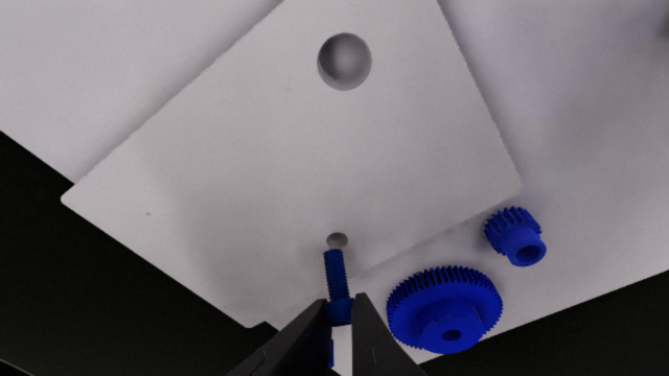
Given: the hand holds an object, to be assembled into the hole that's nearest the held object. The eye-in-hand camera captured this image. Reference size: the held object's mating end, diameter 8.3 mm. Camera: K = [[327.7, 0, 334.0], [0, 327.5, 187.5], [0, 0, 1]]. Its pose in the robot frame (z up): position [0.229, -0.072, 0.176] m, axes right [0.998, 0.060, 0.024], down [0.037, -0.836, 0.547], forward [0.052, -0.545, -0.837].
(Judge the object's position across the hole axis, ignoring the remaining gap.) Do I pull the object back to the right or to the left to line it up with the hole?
right
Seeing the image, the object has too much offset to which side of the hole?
The left
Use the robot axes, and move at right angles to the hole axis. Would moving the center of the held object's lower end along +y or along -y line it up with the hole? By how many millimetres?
0 mm
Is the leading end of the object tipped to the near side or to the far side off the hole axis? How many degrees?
near side, 27 degrees
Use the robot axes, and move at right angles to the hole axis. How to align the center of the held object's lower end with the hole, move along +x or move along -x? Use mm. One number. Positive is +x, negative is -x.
2
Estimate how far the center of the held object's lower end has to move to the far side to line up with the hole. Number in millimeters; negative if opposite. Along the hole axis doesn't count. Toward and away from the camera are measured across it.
0
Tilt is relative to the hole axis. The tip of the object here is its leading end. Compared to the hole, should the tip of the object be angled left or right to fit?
Right.
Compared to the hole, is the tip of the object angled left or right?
Left.
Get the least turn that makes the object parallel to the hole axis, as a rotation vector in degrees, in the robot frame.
[-27, -9, 0]
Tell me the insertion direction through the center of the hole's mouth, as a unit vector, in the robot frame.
[0.00, 0.00, -1.00]
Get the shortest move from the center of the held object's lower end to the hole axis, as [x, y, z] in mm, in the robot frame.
[2.0, 0.4, 0.0]
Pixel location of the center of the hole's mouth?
[337, 241]
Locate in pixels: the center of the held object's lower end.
[332, 252]
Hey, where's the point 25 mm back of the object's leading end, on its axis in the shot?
[342, 315]
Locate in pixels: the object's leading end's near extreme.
[333, 249]
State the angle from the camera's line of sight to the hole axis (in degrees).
42 degrees
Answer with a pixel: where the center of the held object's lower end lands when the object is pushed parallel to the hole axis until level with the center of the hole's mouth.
[332, 241]
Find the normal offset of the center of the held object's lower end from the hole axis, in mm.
2 mm
